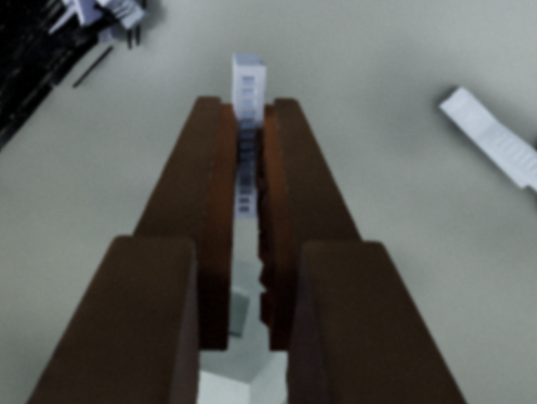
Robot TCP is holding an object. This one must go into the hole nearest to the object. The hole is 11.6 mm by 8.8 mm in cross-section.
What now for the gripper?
Twist the object 18 degrees clockwise, as seen from its rear end. Move the object 2.6 mm left. Then guide it straight in.
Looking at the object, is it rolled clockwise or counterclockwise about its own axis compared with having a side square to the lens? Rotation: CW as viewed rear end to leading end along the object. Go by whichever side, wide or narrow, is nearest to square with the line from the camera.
counterclockwise
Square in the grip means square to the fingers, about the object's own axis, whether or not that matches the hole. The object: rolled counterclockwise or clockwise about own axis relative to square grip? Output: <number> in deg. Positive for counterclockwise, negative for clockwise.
5
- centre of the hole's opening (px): (229, 308)
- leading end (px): (243, 205)
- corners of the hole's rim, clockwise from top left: (219, 283), (252, 291), (241, 338), (203, 328)
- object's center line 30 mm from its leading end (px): (248, 64)
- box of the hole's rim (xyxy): [203, 283, 252, 338]
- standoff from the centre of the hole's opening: 33.0 mm
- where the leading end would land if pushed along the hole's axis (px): (240, 311)
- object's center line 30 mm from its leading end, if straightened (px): (248, 65)
